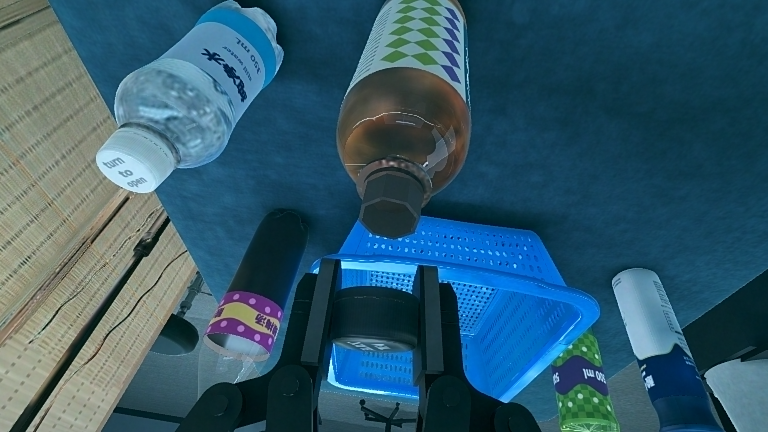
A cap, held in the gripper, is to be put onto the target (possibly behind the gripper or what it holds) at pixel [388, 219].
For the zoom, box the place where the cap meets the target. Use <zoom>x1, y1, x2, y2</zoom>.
<zoom>250, 130, 490, 370</zoom>
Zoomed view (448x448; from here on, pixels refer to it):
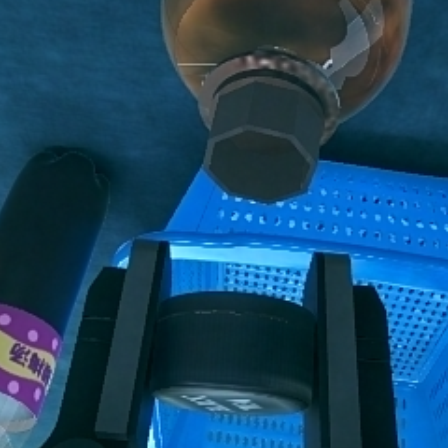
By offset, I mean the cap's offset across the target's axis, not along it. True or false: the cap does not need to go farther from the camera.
True
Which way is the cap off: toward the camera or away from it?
Away from the camera, 9.4 mm.
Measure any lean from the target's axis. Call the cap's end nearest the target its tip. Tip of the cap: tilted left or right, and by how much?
Left by 5°
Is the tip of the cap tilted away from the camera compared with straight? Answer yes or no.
no
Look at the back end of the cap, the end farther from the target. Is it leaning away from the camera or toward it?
Away
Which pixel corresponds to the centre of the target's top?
(258, 167)
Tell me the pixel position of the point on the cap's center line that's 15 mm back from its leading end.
(230, 396)
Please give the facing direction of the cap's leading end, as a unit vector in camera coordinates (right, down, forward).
[0.07, -0.88, 0.47]
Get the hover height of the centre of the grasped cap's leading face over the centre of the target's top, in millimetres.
29.6 mm
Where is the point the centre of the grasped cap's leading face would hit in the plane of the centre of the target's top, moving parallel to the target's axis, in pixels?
(256, 195)
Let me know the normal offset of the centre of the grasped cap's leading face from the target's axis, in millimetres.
9.4 mm
